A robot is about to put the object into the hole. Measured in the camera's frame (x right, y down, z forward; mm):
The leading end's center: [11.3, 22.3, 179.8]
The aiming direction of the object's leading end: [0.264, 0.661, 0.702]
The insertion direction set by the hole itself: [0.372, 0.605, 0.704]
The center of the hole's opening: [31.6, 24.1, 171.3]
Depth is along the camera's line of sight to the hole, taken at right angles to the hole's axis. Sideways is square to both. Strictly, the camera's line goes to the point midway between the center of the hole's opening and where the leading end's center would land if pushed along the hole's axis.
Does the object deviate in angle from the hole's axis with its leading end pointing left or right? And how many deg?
7° left

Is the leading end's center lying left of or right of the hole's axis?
Left

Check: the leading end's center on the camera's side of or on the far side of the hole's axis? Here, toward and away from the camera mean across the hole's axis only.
Far side
